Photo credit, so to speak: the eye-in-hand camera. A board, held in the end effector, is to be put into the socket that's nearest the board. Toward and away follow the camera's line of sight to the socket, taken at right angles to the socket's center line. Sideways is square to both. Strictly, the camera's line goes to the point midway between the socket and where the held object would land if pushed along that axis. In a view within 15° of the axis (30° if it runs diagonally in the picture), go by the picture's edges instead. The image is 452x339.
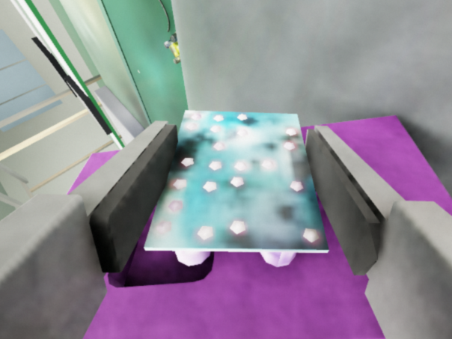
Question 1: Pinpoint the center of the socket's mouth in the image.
(172, 214)
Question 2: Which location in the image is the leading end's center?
(238, 196)
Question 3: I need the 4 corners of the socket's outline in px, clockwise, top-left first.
(147, 170), (223, 161), (211, 282), (102, 288)
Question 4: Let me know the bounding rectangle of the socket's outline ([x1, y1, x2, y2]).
[102, 161, 223, 288]
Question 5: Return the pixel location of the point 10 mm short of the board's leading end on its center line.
(238, 178)
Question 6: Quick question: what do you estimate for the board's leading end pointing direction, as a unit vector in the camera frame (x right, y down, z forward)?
[-0.04, 0.73, 0.68]
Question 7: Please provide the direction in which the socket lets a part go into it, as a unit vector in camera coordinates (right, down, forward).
[0.17, 0.71, 0.68]
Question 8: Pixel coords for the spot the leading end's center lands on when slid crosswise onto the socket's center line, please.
(164, 203)
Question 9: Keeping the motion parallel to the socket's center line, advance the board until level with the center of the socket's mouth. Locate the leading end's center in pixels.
(242, 208)
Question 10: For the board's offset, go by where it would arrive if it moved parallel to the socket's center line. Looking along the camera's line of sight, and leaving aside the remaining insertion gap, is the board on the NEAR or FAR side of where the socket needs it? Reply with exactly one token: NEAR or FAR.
NEAR
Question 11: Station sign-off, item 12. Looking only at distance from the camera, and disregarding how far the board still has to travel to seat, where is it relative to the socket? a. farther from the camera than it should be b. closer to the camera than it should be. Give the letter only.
b
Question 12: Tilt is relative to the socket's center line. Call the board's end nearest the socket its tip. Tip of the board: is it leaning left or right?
Left.
